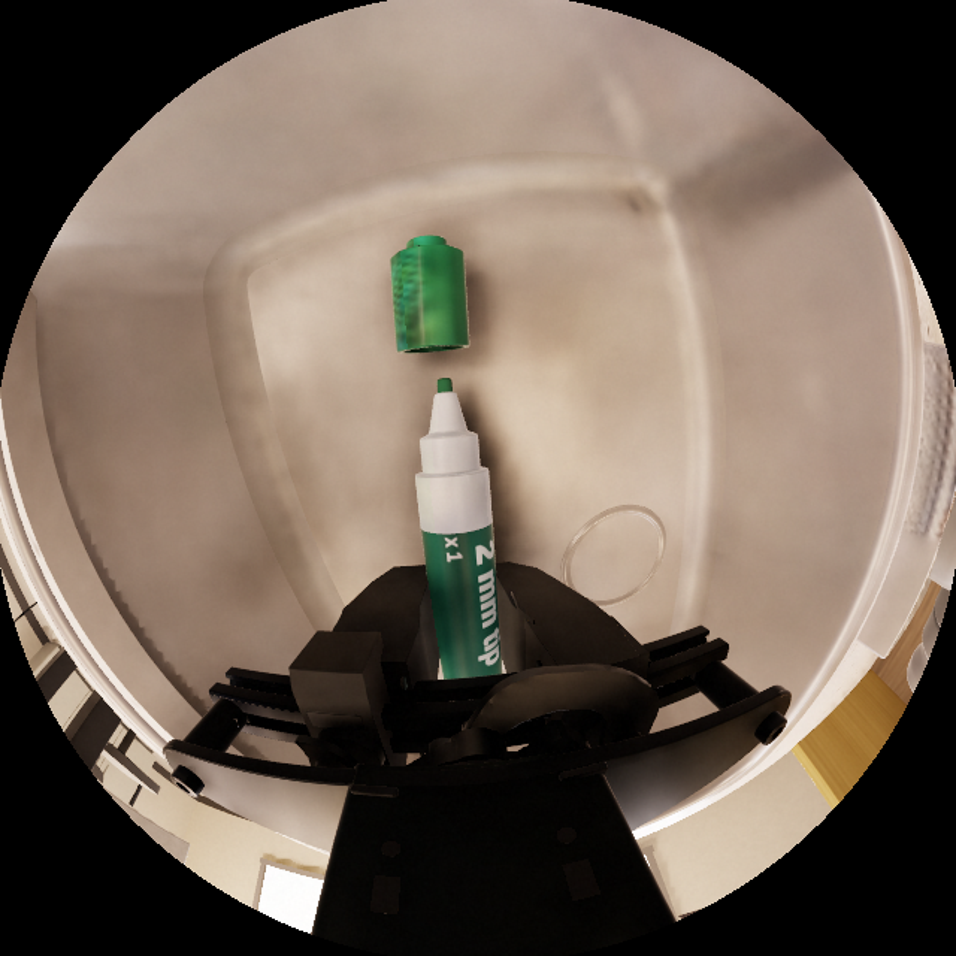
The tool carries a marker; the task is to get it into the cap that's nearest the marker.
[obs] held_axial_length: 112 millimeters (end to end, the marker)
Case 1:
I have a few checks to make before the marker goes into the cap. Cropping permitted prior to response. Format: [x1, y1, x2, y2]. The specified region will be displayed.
[360, 290, 550, 480]
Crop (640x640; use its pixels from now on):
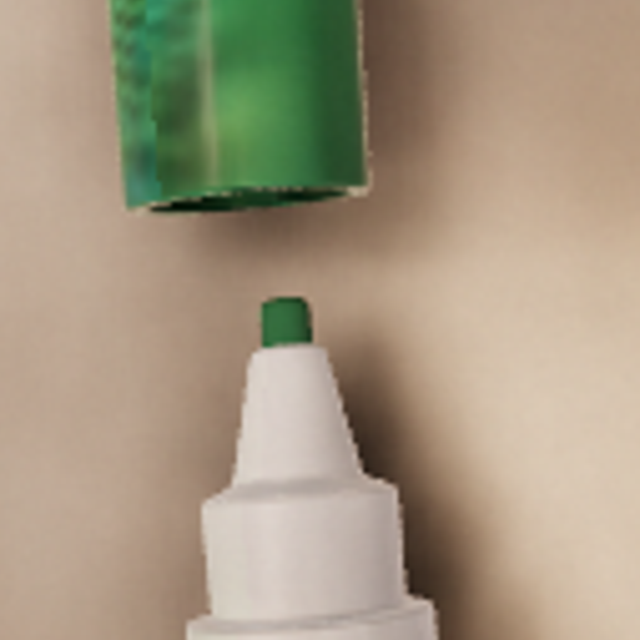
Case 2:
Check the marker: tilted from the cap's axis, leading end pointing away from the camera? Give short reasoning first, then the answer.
If it were straight, the marker would be seen about 90° from end-on
It's seen about 80° from end-on
Its rear end leans 90 - 80 = 10° toward the camera, so its leading end points away from the camera
So: Yes
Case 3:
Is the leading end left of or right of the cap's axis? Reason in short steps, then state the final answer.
Leading end at [284, 299], cap at [248, 201]
Gap along the axis ≈ 7.1 mm
Pushed straight in, it lands at [276, 199]
Its miss has a component of 27.9 px right
Scale that way ≈ 14.53 px/mm
Offset = 27.9 / 14.53 = 1.9 mm
So: Right
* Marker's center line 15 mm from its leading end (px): [300, 513]
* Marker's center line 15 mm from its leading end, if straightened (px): [302, 509]
